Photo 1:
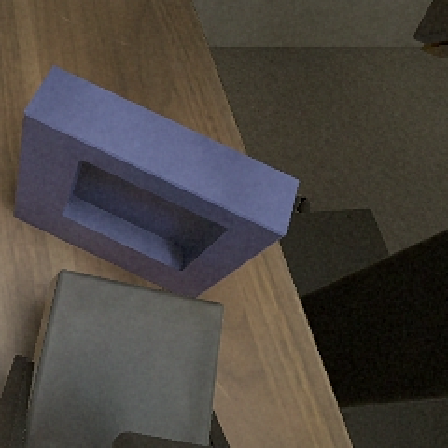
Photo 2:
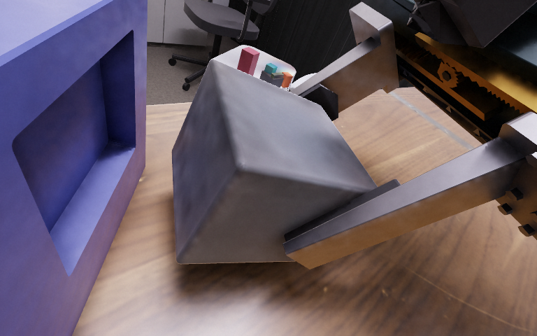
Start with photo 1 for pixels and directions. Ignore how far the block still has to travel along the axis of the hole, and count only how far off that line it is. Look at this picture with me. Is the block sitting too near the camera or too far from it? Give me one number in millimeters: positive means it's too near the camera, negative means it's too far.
-4.4 mm
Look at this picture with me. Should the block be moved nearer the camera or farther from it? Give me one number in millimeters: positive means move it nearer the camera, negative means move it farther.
+4.4 mm
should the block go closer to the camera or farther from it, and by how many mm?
closer to the camera, 4.4 mm
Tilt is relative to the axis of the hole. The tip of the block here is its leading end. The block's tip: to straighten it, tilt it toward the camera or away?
Away, by 14°.
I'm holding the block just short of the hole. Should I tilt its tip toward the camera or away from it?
Away from the camera.
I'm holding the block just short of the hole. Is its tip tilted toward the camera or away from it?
Toward the camera.
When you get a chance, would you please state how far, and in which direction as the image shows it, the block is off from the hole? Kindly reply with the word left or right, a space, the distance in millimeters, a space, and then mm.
right 7.3 mm
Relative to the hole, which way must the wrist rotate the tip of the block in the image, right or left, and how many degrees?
Right, 12 degrees
